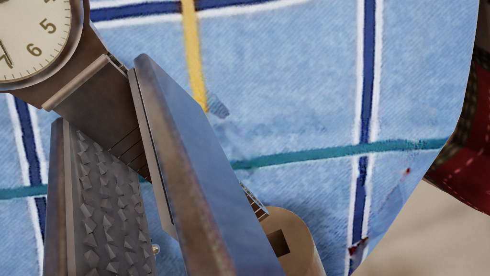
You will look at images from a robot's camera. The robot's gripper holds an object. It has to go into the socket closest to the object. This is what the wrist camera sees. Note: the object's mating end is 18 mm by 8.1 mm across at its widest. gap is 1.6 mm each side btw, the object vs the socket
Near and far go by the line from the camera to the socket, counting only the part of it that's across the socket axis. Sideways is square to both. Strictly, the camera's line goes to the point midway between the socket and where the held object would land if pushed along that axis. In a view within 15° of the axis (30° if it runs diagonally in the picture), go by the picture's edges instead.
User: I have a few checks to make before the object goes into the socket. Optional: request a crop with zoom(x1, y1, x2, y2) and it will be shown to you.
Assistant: zoom(210, 146, 340, 276)
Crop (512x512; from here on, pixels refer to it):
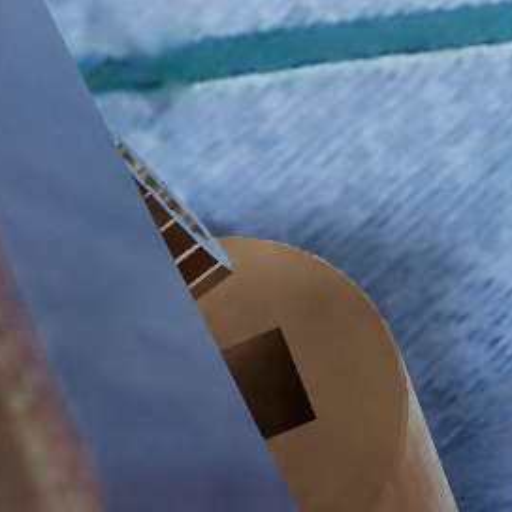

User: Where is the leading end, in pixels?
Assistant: (152, 321)

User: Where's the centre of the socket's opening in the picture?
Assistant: (201, 411)

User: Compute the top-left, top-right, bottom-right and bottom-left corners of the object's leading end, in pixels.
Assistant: (68, 362), (222, 245), (240, 278), (82, 398)

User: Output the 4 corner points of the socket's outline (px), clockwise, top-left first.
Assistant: (91, 405), (279, 326), (316, 418), (118, 501)

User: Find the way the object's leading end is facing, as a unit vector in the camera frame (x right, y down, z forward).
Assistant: [0.54, 0.61, 0.58]

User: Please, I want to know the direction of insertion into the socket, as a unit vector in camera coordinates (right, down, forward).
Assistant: [0.29, 0.65, 0.70]

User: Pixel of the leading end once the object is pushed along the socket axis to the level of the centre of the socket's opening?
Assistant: (213, 427)

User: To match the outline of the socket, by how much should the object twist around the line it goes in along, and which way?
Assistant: Clockwise, 7°.

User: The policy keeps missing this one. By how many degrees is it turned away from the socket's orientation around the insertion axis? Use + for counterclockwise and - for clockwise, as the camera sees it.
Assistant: 7°

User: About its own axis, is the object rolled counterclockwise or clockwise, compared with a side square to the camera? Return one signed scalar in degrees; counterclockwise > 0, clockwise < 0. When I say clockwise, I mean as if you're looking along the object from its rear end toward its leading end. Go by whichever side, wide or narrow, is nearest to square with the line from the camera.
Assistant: -17

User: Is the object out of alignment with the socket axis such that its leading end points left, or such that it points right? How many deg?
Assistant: Right, 13 deg

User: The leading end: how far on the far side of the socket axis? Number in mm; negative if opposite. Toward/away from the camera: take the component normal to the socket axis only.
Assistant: -2.2

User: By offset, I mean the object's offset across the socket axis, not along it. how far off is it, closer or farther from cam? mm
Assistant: closer, 2.2 mm

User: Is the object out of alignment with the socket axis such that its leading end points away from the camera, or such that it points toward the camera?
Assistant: Toward
